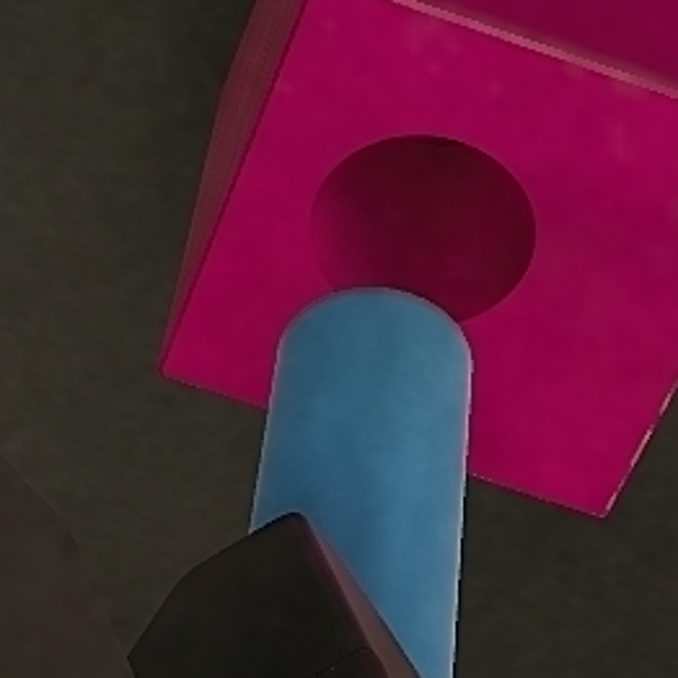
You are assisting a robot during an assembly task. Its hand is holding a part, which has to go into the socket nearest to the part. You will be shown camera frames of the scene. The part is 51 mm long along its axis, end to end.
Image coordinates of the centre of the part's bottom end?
x=375, y=360

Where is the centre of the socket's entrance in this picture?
x=421, y=233

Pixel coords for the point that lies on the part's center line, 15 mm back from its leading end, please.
x=362, y=482

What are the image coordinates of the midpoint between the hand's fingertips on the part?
x=354, y=643

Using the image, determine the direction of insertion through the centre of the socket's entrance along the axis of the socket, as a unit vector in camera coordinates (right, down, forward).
[0.10, -0.56, 0.82]

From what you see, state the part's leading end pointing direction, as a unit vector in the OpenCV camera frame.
[0.10, -0.58, 0.81]

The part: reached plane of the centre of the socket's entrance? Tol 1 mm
No

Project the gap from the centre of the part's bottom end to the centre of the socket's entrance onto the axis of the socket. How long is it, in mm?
22.5 mm

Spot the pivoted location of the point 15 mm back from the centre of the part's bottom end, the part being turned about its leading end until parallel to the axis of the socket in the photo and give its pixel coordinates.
x=361, y=479

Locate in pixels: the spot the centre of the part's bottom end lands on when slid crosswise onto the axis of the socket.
x=405, y=388

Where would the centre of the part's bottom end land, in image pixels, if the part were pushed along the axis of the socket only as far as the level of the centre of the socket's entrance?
x=393, y=206

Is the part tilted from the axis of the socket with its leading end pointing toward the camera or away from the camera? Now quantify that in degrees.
Toward, 1°

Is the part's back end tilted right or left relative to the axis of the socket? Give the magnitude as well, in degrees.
0°

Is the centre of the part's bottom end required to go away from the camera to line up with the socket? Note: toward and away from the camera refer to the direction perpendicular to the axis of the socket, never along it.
Yes

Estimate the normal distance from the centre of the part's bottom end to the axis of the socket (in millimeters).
3.7 mm
